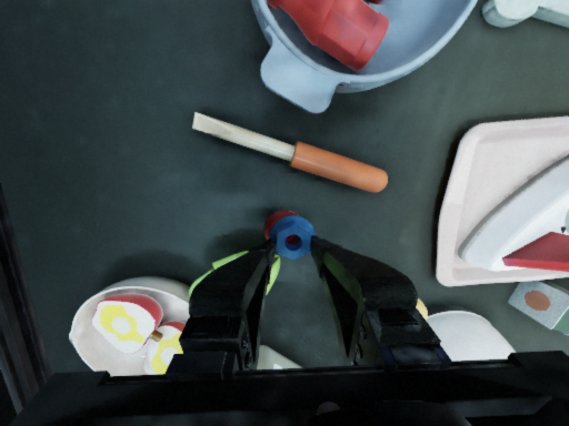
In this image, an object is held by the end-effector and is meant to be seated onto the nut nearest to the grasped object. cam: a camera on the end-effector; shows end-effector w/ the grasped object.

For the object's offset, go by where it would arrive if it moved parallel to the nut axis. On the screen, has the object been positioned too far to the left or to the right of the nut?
It has been positioned too far to the right.
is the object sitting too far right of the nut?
yes
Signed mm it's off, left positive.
-5.6 mm
